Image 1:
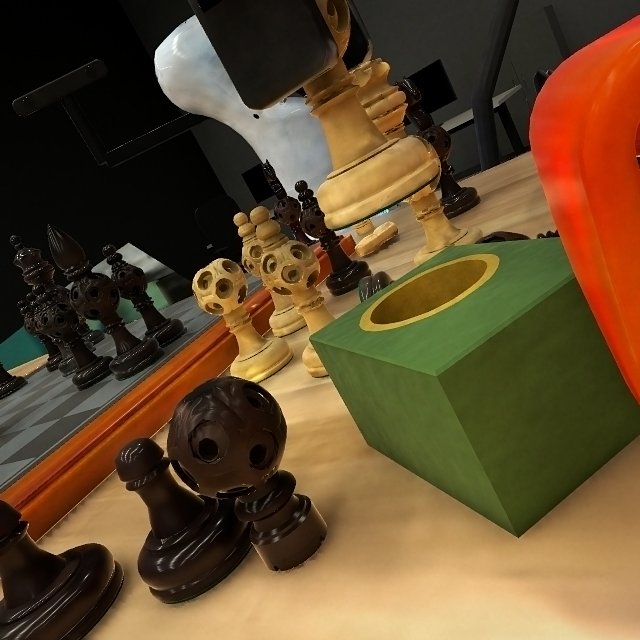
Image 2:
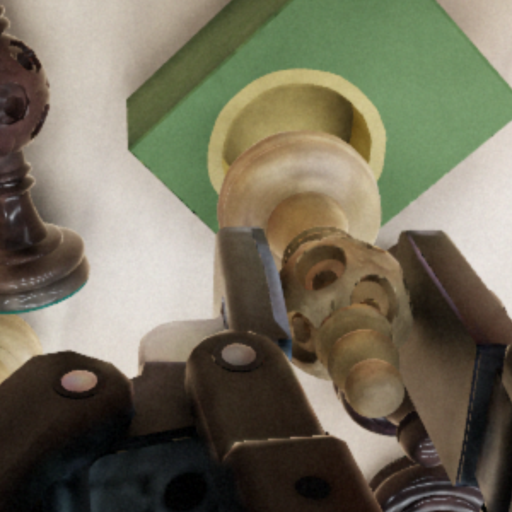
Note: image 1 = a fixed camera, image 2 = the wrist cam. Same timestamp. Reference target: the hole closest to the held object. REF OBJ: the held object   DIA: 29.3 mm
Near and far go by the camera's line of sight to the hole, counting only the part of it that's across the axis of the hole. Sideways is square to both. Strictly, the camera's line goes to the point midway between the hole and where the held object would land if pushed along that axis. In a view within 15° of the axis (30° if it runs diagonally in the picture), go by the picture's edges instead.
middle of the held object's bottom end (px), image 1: (383, 202)
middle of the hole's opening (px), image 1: (427, 290)
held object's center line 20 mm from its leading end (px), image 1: (344, 123)
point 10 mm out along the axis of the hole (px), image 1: (409, 254)
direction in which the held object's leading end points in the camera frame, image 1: [0.47, 0.85, 0.23]
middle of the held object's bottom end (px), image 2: (296, 202)
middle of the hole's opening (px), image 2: (296, 154)
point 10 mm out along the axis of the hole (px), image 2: (304, 171)
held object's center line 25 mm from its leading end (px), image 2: (320, 262)
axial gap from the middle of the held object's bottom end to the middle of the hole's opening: 23 mm
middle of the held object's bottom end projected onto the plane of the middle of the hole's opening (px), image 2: (278, 159)
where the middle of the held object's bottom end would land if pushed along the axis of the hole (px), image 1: (425, 287)
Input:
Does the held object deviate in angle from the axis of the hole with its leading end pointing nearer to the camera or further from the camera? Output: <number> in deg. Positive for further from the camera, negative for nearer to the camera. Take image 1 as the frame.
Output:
0
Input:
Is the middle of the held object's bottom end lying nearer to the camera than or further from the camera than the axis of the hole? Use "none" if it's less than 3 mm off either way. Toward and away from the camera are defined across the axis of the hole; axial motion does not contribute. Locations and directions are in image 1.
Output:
further
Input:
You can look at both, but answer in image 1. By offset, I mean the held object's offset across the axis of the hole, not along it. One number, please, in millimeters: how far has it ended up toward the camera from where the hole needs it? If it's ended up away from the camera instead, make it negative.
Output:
-4 mm
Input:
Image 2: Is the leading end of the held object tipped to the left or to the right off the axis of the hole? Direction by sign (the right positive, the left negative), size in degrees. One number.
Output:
0
